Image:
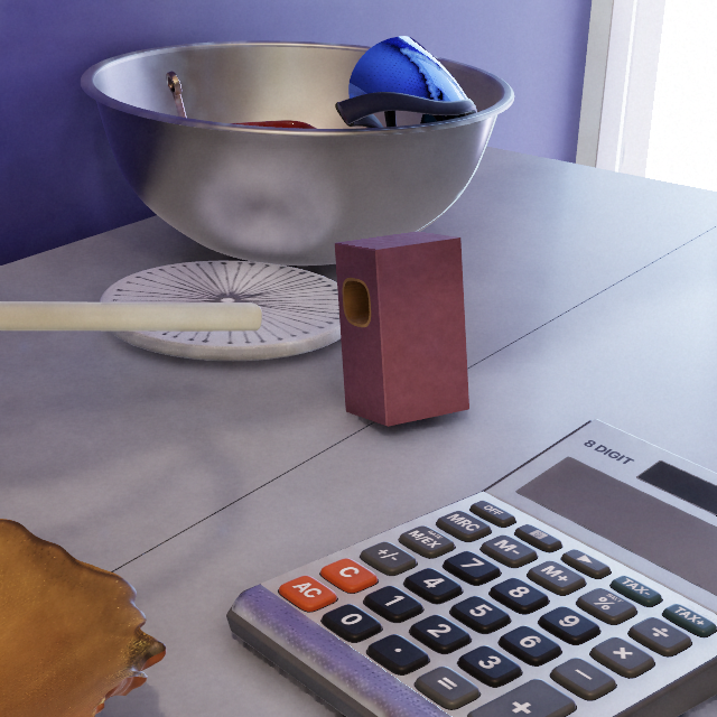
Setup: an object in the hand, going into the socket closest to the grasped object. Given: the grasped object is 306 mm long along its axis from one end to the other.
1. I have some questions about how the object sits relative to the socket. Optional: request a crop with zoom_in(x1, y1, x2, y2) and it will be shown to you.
zoom_in(140, 160, 420, 440)
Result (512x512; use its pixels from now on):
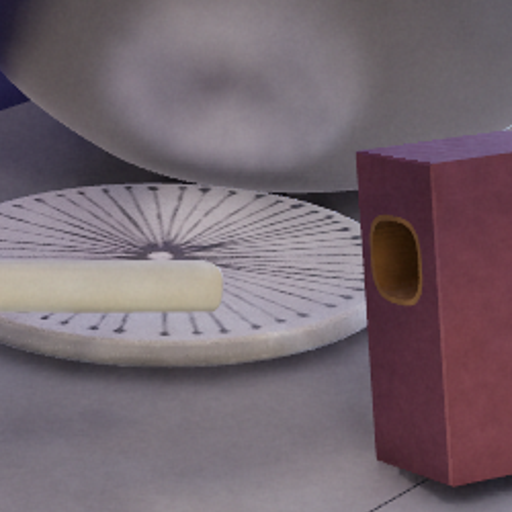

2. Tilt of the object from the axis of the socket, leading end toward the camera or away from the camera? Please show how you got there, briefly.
Leading end at (212, 286)
30 mm back along its center line: (58, 290)
If it were straight, that would be at (58, 310)
The difference has a component of 2.3 px toward the camera
At about 2.21 px/mm, that's 2.3 / 2.21 = 1.0 mm
Its tail end leans asin(1.0 / 30) = 2° that way, so its leading end points away from the camera
So: away

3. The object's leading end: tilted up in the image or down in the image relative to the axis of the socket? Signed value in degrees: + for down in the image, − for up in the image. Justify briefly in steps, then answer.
Leading end at (212, 286)
30 mm back along its center line: (58, 290)
If it were straight, that would be at (58, 310)
The difference has a component of 19.7 px up in the image
At about 5.75 px/mm, that's 19.7 / 5.75 = 3.4 mm
Its tail end leans asin(3.4 / 30) = 7° that way, so its leading end points down in the image
So: 7

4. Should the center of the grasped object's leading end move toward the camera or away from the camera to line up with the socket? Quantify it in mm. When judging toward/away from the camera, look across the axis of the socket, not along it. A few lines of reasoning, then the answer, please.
Leading end at (212, 286), socket at (395, 260)
Gap along the axis ≈ 41.8 mm
Pushed straight in, it lands at (411, 253)
Its miss has a component of 17.1 px toward the camera
Scale that way ≈ 2.62 px/mm
Offset = 17.1 / 2.62 = 6.5 mm
So: away, 6.5 mm

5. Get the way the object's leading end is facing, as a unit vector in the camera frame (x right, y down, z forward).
[0.86, -0.04, 0.52]

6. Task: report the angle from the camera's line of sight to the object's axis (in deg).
63°

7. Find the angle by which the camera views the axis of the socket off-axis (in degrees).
61°

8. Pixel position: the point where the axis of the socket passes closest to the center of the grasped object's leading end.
(197, 292)
